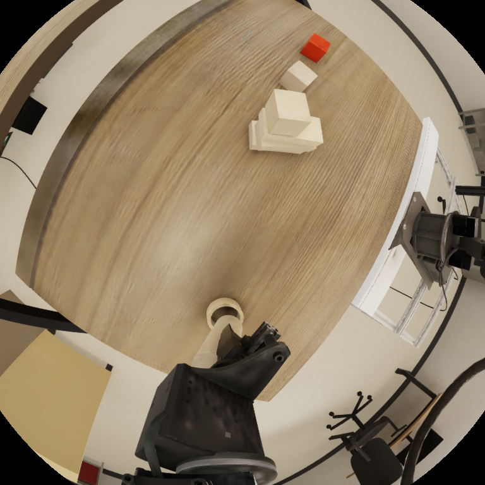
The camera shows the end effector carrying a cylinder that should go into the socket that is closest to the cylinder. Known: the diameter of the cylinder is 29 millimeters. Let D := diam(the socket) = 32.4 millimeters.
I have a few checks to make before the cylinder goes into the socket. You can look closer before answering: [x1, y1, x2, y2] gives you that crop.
[180, 280, 300, 400]
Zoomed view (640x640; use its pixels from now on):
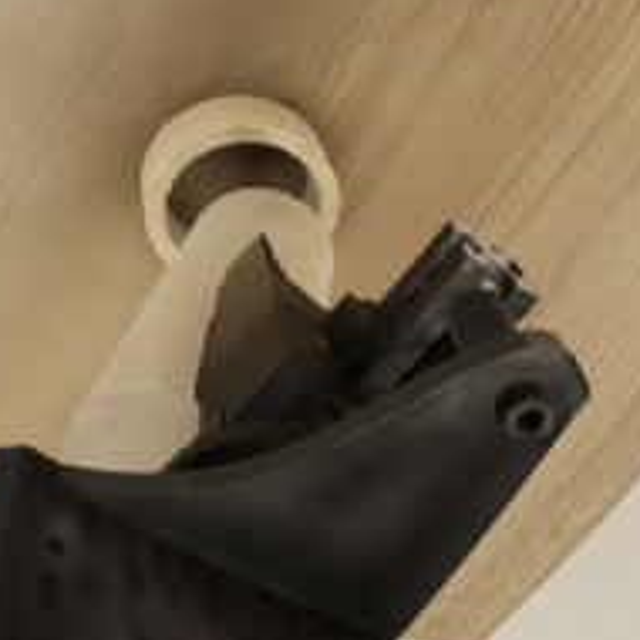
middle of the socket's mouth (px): (243, 211)
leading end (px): (261, 255)
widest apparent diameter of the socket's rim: 156 px
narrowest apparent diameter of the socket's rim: 130 px
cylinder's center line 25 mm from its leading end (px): (243, 300)
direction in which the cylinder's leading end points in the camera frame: [0.06, 0.08, 1.00]
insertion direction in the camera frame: [-0.21, -0.16, 0.96]
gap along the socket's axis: 11.6 mm
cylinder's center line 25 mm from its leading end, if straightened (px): (282, 328)
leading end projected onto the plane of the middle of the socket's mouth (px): (252, 226)

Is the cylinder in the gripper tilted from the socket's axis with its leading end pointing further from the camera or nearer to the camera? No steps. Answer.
further

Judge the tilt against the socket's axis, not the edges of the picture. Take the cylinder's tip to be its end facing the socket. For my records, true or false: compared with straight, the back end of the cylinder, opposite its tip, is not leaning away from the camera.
True

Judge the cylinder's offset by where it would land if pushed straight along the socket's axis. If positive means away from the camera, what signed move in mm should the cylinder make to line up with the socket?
-4.2 mm

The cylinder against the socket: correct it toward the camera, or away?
toward the camera

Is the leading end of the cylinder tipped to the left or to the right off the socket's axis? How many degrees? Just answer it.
12 degrees right

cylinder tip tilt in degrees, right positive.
12
